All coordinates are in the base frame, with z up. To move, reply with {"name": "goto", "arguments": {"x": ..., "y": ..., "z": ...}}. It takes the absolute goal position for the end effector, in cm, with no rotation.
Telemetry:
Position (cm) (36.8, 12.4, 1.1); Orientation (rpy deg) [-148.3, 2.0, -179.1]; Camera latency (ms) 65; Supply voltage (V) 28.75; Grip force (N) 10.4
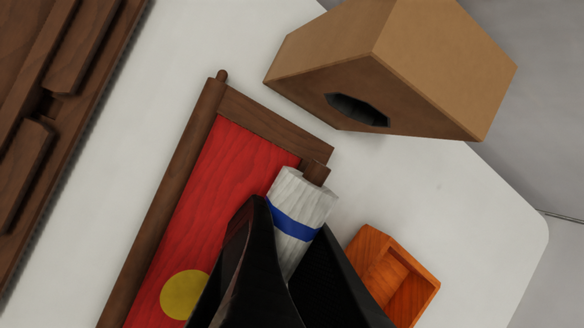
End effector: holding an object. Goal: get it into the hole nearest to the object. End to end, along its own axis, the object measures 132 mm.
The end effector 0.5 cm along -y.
{"name": "goto", "arguments": {"x": 36.8, "y": 11.9, "z": 1.1}}
